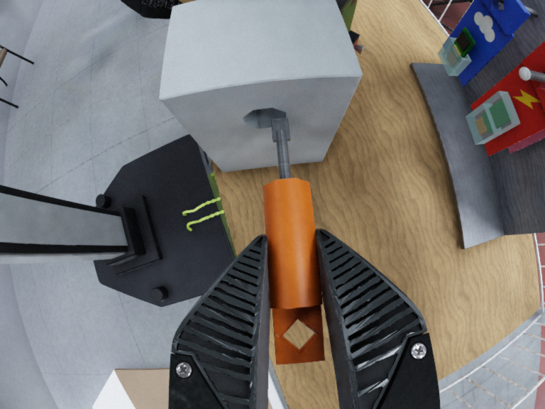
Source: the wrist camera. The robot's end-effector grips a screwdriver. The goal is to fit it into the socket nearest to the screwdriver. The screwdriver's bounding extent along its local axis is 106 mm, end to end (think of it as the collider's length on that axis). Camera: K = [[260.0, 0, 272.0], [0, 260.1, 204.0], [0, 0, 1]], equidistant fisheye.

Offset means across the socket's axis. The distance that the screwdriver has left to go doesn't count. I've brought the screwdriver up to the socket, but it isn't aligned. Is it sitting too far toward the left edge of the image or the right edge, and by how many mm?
The right edge, 7.0 mm

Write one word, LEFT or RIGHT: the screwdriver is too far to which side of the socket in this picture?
RIGHT

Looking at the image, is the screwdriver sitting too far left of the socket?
No

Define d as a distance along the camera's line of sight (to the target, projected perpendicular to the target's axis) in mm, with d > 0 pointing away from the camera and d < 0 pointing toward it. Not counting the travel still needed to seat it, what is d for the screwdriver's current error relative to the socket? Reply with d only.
-2.3

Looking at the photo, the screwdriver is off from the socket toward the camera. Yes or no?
Yes

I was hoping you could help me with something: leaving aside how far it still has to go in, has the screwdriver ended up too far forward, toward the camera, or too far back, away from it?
forward

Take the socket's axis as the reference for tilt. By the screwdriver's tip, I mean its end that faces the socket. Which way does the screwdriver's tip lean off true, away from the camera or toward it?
Away

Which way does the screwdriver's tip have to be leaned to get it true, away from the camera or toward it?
Toward

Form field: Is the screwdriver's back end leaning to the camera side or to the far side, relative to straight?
The back end leans 10.8° to the camera side.
